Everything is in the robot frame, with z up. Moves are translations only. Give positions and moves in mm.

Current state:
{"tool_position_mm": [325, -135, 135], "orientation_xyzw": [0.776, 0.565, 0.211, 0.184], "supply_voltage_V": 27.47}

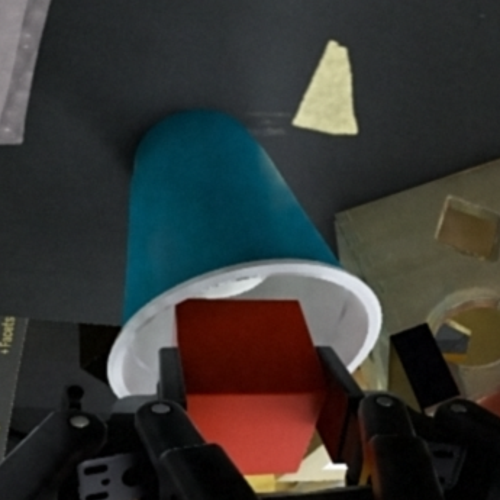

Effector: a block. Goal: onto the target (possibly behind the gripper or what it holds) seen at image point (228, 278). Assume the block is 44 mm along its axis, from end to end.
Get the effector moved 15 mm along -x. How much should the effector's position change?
[-15, 0, 0]
